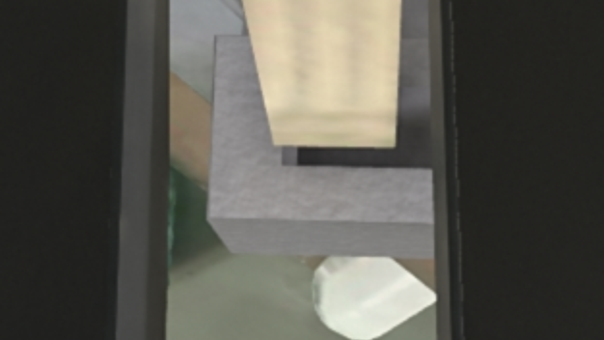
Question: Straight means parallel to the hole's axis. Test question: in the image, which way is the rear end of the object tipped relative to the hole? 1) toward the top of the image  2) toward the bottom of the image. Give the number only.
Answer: 1
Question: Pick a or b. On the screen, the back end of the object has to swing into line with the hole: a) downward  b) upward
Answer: a
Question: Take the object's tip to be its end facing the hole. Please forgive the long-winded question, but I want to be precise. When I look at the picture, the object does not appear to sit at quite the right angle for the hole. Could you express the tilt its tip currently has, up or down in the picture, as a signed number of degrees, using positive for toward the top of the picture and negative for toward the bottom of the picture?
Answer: -3°
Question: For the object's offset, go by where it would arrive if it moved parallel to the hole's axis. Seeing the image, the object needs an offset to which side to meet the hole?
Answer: The right
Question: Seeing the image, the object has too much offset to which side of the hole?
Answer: The left
